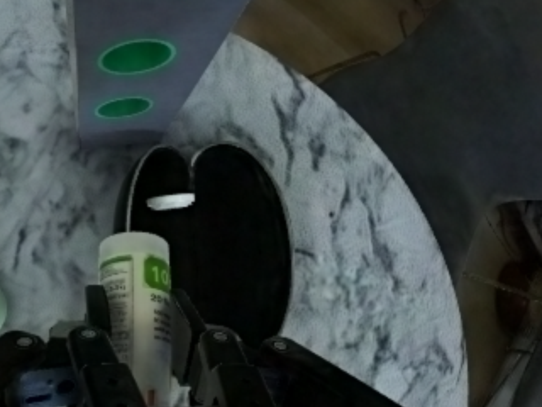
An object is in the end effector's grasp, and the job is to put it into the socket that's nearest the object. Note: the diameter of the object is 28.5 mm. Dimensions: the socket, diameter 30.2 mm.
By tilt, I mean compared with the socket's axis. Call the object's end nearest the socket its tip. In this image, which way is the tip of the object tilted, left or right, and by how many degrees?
Right, 5.1 degrees

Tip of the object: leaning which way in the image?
Right

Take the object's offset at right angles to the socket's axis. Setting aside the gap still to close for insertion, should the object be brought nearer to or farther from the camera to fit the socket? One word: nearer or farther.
nearer

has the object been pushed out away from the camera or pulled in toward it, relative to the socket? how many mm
pushed out away from the camera, 3 mm

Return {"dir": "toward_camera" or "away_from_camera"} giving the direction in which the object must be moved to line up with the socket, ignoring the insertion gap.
{"dir": "toward_camera"}

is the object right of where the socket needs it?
no

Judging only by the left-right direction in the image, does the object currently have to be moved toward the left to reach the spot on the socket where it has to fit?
No

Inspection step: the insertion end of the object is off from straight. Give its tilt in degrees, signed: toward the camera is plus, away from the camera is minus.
-26.5°

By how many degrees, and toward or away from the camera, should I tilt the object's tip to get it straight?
26.5 degrees, toward the camera.
